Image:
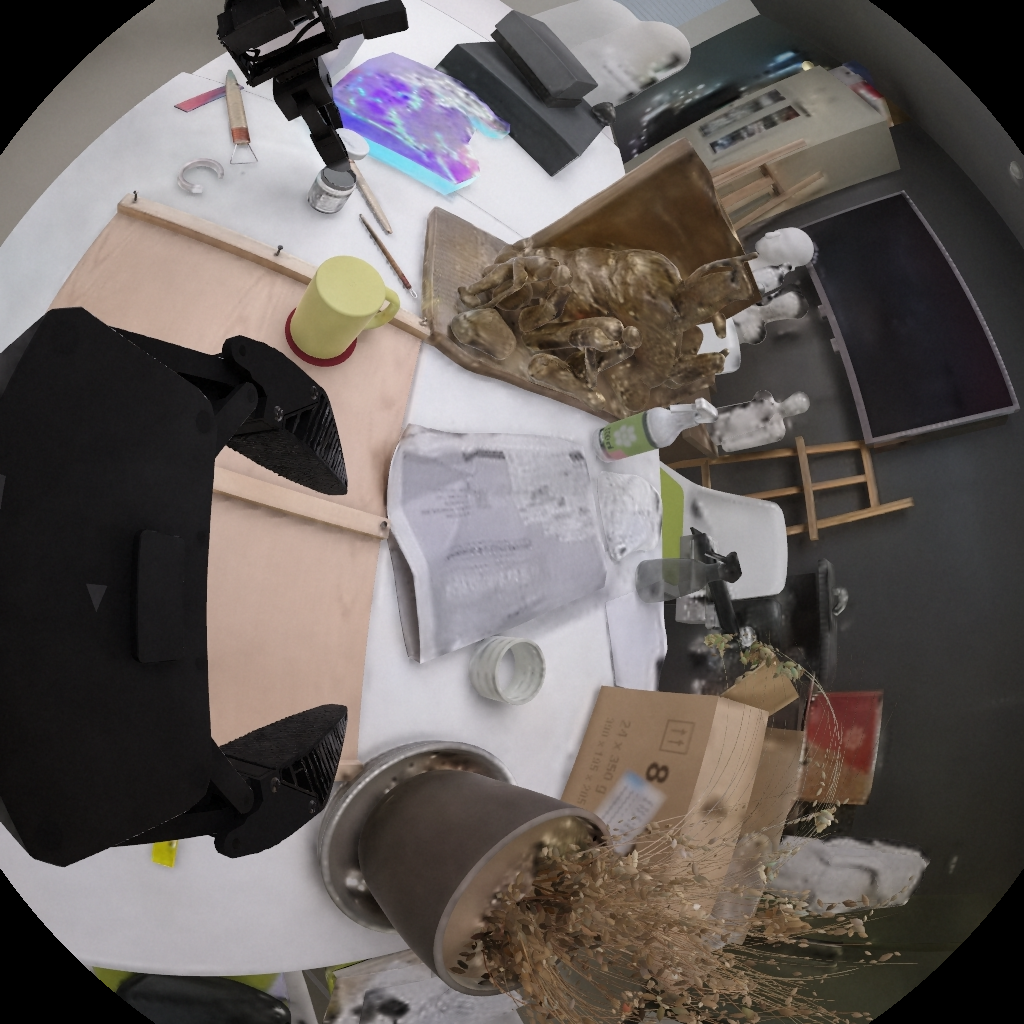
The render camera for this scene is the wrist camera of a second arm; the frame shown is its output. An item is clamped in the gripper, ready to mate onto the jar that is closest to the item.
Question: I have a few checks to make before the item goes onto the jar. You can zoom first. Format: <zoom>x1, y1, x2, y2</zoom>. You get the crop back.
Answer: <zoom>290, 100, 390, 200</zoom>
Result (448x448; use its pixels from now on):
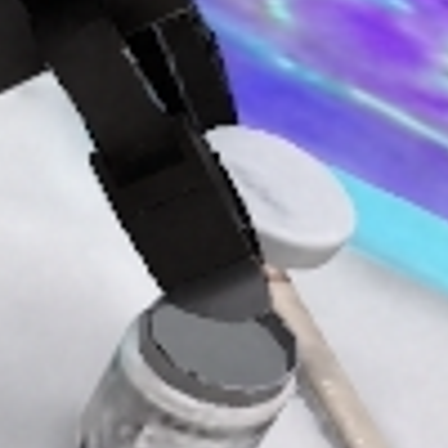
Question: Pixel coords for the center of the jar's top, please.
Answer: (224, 335)
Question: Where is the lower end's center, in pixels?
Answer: (256, 208)
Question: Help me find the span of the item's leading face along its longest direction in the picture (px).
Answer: 183 px
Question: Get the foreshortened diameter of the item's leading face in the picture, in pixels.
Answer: 94 px
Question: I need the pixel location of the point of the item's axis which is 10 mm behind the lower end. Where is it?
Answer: (275, 185)
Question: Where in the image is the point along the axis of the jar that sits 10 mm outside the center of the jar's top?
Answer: (238, 313)
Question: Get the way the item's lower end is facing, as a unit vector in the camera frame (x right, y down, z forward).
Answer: [-0.75, 0.20, 0.63]
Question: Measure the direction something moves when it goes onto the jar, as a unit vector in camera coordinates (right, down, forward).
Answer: [-0.66, 0.16, 0.73]
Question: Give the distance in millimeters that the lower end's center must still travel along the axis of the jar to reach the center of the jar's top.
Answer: 34.7 mm
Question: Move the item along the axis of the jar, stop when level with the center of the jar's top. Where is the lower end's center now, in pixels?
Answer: (208, 287)
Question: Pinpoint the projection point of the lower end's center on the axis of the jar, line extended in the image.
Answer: (274, 256)
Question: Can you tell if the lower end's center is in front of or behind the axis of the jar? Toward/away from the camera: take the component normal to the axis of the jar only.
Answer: Behind
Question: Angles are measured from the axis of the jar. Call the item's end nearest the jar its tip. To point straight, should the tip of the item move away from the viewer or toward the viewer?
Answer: away
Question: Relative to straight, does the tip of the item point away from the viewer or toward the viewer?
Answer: toward
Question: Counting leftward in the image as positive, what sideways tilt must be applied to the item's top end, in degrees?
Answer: 7°
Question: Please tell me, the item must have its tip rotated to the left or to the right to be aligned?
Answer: To the right.
